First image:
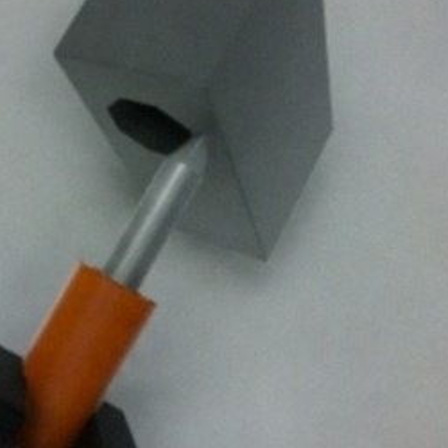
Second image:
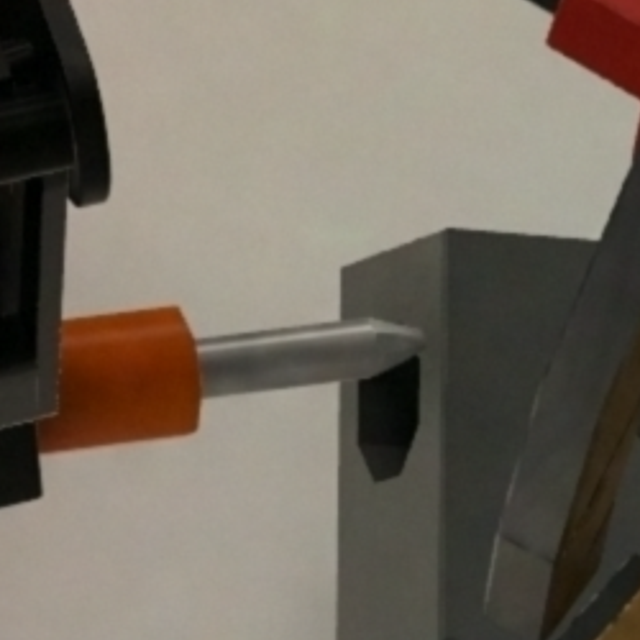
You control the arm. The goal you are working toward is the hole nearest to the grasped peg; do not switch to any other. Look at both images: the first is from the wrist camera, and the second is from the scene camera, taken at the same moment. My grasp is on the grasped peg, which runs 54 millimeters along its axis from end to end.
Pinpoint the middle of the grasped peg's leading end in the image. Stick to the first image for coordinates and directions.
(203, 134)
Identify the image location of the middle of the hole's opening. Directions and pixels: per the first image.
(152, 130)
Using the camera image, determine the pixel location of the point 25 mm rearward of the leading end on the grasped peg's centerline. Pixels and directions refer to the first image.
(121, 276)
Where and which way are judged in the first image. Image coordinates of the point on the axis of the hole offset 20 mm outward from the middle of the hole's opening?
(95, 230)
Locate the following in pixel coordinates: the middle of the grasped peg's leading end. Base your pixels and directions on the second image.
(423, 340)
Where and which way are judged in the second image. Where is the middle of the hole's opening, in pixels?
(388, 402)
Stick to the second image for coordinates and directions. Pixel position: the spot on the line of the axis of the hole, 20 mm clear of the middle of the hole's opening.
(209, 388)
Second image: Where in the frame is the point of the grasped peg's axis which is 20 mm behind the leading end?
(238, 364)
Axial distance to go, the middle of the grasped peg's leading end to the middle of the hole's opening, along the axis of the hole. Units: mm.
0.9 mm
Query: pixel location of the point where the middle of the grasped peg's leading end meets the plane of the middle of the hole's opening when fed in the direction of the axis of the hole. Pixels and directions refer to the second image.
(432, 341)
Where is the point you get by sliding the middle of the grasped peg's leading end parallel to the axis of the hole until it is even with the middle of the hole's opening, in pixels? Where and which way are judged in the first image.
(206, 129)
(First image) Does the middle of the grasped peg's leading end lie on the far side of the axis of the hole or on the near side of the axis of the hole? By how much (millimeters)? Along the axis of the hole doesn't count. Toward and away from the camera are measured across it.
9.7 mm to the near side
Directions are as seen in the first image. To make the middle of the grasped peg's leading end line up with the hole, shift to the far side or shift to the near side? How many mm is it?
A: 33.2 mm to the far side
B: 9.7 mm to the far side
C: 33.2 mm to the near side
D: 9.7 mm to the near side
B
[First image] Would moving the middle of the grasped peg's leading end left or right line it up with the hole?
left
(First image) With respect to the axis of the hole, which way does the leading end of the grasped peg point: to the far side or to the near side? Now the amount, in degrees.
12° to the near side
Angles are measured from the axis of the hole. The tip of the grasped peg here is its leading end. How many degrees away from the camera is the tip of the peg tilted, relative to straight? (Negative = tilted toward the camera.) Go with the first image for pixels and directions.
-12°
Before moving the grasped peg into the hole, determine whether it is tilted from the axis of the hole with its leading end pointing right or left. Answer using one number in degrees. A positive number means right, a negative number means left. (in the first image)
+1
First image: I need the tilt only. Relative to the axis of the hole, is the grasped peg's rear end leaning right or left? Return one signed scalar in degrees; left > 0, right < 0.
+1
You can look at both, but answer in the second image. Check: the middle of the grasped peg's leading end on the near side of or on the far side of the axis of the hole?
near side
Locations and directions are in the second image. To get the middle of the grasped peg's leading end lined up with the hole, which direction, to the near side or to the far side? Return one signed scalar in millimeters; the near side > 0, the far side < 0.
-10.3
